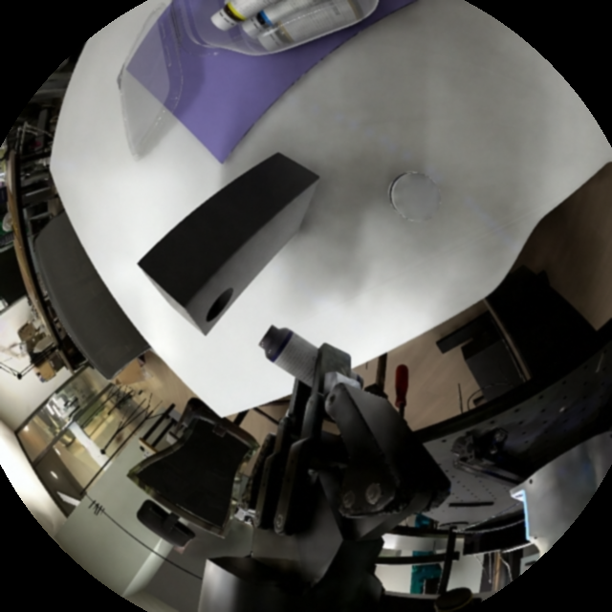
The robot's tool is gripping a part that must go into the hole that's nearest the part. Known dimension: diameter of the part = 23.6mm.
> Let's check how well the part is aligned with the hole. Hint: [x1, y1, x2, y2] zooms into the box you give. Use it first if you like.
[180, 240, 380, 440]
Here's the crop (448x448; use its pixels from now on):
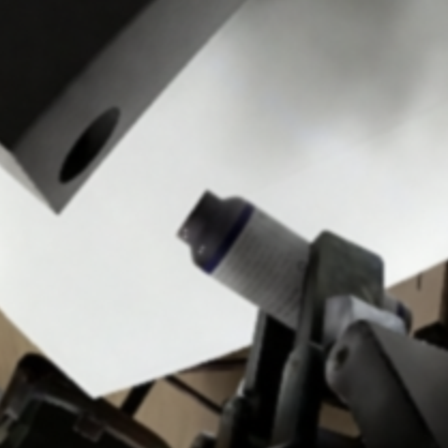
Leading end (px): [191, 212]
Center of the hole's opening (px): [90, 145]
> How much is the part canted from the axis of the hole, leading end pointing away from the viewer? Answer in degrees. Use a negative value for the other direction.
-2
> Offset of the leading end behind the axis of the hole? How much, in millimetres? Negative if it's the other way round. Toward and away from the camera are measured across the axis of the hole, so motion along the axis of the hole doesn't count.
13.5
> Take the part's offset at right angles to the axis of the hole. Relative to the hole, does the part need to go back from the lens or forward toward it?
Forward toward the lens, 13.5 mm.
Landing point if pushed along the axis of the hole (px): [105, 146]
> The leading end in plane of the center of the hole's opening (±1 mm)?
No
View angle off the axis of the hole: 75 deg
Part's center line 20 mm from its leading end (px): [250, 252]
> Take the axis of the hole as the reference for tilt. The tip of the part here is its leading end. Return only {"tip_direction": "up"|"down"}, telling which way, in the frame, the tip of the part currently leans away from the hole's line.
{"tip_direction": "down"}
